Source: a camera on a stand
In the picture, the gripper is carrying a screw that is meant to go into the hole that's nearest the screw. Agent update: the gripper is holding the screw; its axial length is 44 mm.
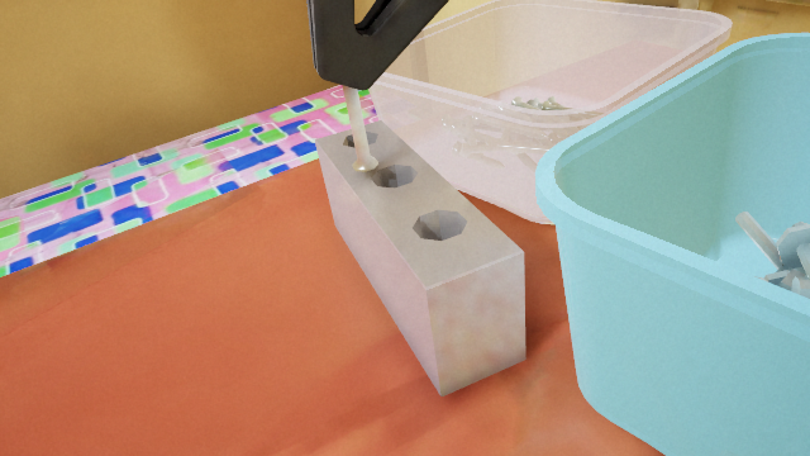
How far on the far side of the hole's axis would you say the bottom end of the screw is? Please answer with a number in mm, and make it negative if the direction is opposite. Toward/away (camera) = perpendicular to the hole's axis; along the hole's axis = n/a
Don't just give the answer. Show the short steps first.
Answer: Bottom at (366, 168), hole at (394, 176)
Gap along the axis ≈ 2.0 mm
Pushed straight in, it lands at (367, 173)
Its miss has a component of 6.9 px to the far side
Scale that way ≈ 1.57 px/mm
Offset = 6.9 / 1.57 = 4.4 mm
Final answer: +4.4

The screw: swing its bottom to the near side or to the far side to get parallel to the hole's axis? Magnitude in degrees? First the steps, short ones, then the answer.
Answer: If it were straight, the screw would be seen about 63° from end-on
It's seen about 63° from end-on
Its rear end leans 63 - 63 = 0°
Final answer: 0°
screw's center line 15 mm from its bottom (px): (356, 122)
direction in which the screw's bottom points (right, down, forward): [0.14, 0.82, 0.56]
